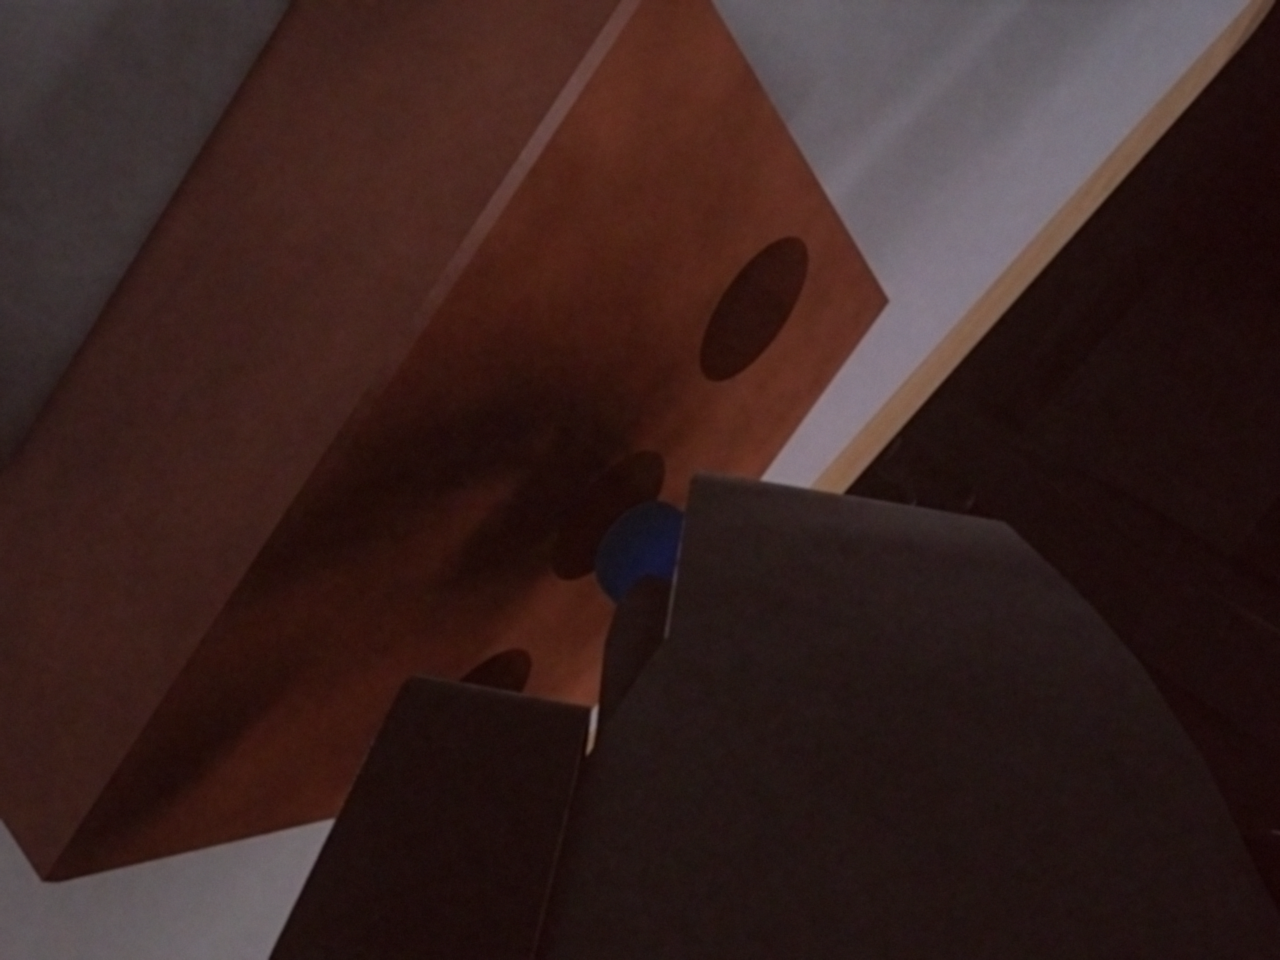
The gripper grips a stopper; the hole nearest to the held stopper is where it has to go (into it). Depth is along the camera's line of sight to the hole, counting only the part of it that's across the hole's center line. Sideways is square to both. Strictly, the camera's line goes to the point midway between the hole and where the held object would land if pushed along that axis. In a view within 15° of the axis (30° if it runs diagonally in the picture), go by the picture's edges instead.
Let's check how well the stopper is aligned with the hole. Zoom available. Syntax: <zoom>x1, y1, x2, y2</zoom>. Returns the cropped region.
<zoom>470, 380, 710, 620</zoom>
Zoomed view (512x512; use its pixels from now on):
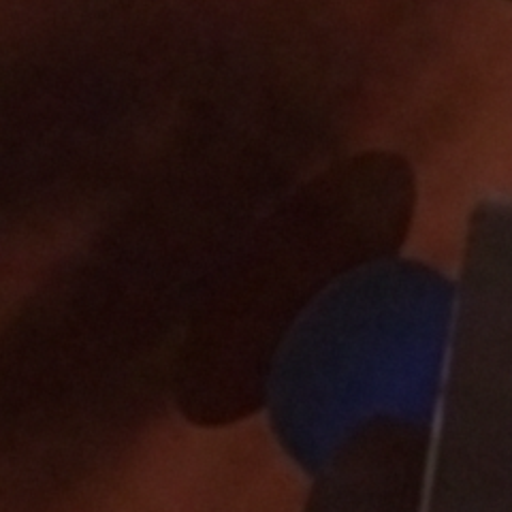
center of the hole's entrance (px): [299, 291]
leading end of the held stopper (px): [346, 348]
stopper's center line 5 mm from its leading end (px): [414, 403]
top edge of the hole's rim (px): [408, 160]
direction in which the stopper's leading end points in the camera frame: [-0.65, -0.49, 0.58]
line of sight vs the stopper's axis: 57 degrees
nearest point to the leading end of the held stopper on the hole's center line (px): [364, 345]
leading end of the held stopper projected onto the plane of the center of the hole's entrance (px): [280, 293]

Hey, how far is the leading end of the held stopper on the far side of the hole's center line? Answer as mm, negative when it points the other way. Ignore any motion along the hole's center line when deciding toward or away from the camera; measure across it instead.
-2

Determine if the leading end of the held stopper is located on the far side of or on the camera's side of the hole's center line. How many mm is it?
2 mm to the camera's side

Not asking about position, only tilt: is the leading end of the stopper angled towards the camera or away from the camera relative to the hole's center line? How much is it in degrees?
11 degrees away

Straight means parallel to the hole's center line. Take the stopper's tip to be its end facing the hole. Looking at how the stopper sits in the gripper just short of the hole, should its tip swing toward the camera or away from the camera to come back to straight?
Its tip should swing 11° toward the camera.

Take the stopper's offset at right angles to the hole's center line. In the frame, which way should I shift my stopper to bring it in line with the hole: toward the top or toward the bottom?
top

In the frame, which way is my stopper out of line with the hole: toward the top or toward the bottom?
bottom

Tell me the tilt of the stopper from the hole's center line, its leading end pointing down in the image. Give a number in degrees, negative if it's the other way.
1
